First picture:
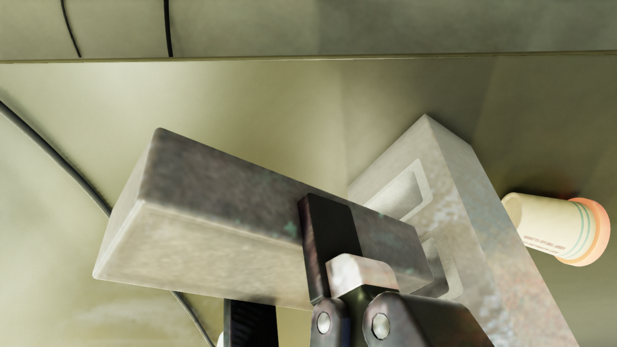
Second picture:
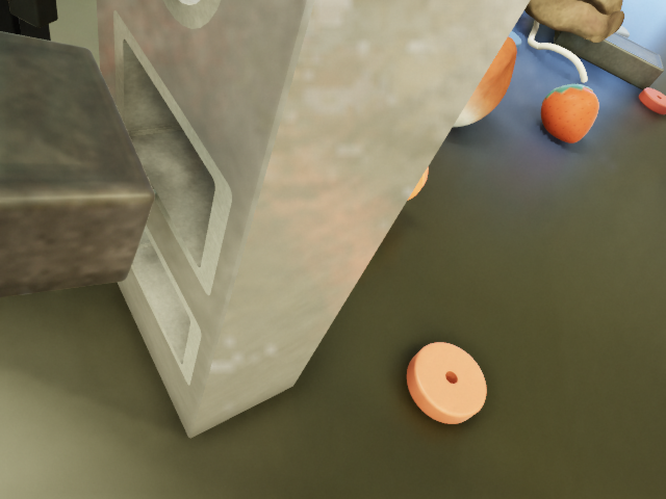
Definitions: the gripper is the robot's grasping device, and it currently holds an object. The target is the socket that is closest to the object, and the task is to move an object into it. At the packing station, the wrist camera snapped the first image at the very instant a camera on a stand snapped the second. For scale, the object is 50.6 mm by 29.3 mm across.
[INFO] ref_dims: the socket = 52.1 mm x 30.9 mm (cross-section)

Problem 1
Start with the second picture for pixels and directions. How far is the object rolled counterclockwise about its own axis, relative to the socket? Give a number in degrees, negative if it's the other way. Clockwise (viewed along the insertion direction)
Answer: -1
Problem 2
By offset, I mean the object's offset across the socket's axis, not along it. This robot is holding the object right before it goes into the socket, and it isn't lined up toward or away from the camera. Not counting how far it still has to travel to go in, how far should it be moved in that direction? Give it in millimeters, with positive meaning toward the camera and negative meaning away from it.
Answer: +2 mm
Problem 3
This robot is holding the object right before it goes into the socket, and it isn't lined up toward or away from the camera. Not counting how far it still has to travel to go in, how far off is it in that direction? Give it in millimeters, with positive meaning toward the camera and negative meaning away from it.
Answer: -2 mm
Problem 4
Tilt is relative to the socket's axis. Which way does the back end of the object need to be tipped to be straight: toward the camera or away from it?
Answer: The back end needs to be tipped away from the camera.
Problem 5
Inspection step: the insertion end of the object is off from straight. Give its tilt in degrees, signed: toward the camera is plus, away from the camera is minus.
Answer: -6°
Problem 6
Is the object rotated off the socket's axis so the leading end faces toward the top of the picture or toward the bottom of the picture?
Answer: Down
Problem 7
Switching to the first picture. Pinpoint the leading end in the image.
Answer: (386, 273)
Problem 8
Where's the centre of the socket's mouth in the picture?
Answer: (402, 285)
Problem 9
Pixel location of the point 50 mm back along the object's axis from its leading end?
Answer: (308, 253)
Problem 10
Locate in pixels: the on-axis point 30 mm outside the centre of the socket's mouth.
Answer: (356, 264)
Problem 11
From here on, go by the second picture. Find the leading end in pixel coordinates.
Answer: (110, 162)
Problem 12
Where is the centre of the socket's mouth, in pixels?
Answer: (161, 153)
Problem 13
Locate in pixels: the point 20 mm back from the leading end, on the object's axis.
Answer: (9, 159)
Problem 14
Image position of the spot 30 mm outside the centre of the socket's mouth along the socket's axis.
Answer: (21, 176)
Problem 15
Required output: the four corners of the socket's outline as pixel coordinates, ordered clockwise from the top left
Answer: (122, 34), (216, 182), (200, 270), (124, 134)
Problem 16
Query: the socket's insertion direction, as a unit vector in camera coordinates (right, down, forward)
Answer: [0.79, -0.27, 0.55]
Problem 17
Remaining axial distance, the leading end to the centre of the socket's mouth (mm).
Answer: 12 mm
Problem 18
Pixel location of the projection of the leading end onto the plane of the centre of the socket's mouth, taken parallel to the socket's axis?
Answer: (159, 154)
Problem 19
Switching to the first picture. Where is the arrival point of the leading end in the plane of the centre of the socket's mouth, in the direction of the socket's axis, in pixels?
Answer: (403, 281)
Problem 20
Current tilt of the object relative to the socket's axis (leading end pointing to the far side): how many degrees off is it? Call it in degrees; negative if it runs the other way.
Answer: 11
